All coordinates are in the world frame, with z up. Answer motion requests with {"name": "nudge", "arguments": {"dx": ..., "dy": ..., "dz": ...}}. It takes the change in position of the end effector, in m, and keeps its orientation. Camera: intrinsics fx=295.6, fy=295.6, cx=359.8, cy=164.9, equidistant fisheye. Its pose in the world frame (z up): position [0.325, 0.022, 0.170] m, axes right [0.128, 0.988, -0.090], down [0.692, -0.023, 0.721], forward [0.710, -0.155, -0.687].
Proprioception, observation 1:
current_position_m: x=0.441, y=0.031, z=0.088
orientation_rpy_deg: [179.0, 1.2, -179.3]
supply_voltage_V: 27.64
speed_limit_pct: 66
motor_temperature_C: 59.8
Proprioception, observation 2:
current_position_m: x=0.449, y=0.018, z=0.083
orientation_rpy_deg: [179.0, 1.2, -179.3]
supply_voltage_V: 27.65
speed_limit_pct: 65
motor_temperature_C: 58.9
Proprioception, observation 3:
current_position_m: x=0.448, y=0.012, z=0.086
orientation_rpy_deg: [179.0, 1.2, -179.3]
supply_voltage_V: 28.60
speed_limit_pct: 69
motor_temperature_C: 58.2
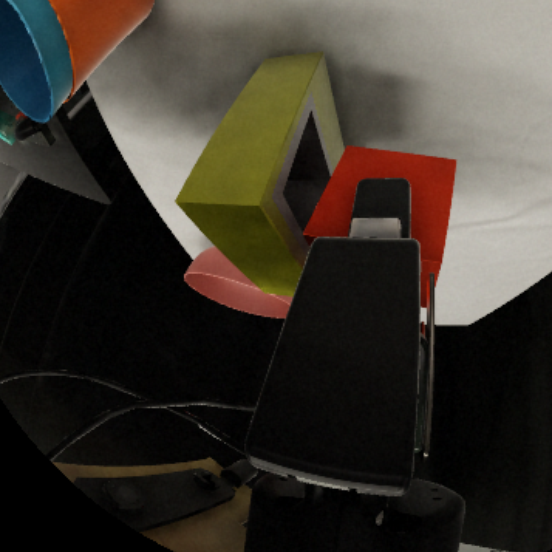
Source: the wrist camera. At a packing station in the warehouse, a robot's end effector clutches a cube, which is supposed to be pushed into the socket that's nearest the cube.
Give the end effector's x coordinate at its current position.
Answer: 0.448
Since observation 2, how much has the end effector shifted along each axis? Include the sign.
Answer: x=-0.001, y=-0.006, z=0.003
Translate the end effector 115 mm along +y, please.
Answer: {"name": "nudge", "arguments": {"dx": 0.000, "dy": 0.115, "dz": 0.000}}
